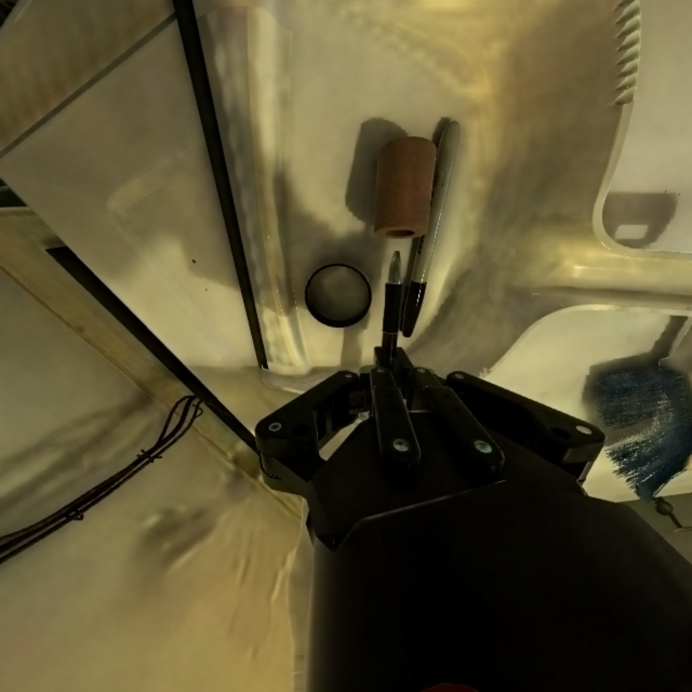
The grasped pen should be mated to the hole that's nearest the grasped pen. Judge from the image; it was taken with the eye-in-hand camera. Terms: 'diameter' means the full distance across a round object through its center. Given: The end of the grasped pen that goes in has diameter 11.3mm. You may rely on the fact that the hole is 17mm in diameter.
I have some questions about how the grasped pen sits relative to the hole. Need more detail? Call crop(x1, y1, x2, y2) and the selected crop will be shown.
crop(320, 200, 450, 330)
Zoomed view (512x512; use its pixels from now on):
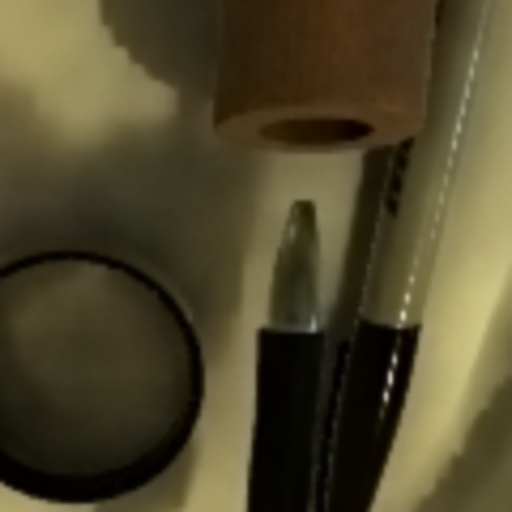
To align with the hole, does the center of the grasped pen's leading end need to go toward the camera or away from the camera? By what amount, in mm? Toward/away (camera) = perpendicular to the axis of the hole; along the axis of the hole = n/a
Hard to tell from this view: probably between 8.0 mm toward and 4.0 mm away. I'd look again from closer, or from another side.
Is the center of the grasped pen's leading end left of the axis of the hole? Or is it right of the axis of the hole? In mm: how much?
Left, 0.9 mm
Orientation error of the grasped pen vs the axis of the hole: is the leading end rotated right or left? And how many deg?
Left, 0.3°
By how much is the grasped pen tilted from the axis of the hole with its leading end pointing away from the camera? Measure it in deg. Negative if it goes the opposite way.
-7.7
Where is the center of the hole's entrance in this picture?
(315, 131)
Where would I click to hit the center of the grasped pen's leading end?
(303, 200)
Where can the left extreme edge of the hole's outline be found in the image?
(257, 132)
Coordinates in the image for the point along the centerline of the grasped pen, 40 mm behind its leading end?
(283, 454)
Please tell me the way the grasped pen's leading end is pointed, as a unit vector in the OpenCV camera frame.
[0.00, -0.93, -0.37]
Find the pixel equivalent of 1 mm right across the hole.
6.9
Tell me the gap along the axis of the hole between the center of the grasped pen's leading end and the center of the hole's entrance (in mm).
9.2 mm
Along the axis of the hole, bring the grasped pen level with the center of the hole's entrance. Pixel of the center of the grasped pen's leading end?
(308, 135)
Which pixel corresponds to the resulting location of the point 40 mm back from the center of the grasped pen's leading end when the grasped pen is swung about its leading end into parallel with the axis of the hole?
(282, 459)
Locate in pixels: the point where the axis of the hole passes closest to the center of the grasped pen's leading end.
(309, 198)
